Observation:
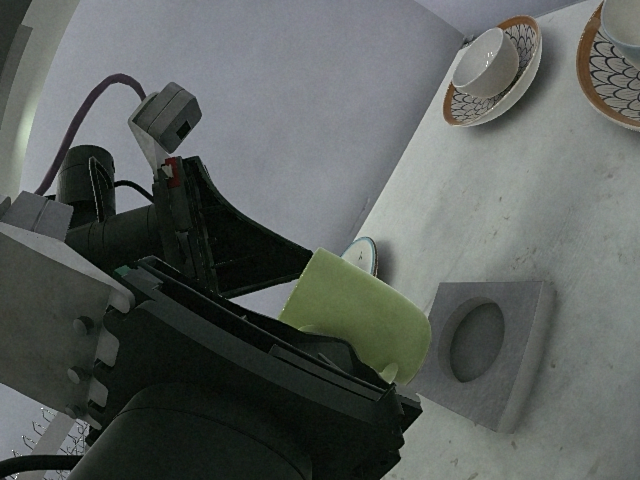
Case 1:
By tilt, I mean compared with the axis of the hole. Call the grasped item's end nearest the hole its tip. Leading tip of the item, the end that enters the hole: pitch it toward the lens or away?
Away
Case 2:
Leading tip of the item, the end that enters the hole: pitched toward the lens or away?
Toward the lens
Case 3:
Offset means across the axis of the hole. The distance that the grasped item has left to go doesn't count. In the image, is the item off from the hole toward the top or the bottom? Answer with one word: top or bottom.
bottom
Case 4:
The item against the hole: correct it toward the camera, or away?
toward the camera
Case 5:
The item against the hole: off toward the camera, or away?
away
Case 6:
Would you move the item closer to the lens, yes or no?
Yes
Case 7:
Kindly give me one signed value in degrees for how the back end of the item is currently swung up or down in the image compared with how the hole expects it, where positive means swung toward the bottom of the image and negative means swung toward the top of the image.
-5°
